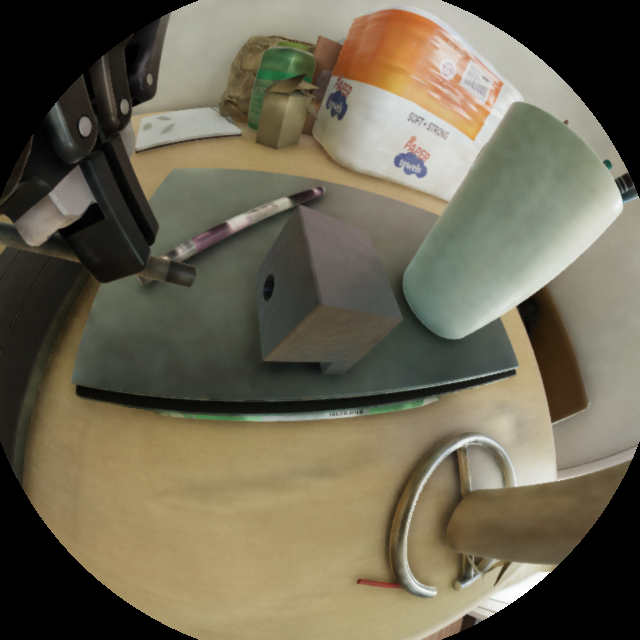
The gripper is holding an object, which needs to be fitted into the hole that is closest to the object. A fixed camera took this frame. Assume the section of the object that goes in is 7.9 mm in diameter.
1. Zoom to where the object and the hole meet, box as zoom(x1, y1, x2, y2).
zoom(160, 190, 340, 370)
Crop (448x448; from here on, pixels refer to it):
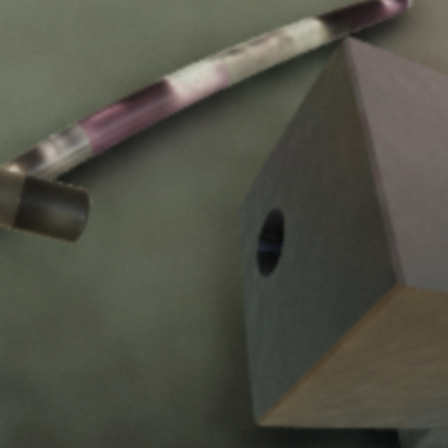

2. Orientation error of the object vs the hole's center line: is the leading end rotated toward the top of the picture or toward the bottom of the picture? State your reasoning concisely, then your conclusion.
Leading end at (85, 217)
10 mm back along its center line: (20, 202)
If it were straight, that would be at (19, 207)
The difference has a component of 6.1 px toward the top of the picture
At about 7.19 px/mm, that's 6.1 / 7.19 = 0.8 mm
Its tail end leans asin(0.8 / 10) = 5° that way, so its leading end points toward the bottom of the picture
So: down

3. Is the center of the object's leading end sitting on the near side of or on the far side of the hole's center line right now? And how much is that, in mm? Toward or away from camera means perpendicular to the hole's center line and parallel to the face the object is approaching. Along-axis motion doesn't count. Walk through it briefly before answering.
Leading end at (85, 217), hole at (270, 242)
Gap along the axis ≈ 27.5 mm
Pushed straight in, it lands at (258, 246)
Its miss has a component of 10.6 px to the far side
Scale that way ≈ 2.18 px/mm
Offset = 10.6 / 2.18 = 4.9 mm
So: 4.9 mm to the far side

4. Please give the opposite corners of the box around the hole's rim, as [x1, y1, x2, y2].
[257, 207, 284, 277]

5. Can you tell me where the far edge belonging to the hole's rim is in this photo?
(258, 240)

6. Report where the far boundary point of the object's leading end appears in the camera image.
(82, 216)

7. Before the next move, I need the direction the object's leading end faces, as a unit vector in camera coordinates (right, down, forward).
[0.75, 0.17, 0.64]

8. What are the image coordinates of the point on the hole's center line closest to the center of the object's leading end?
(88, 211)
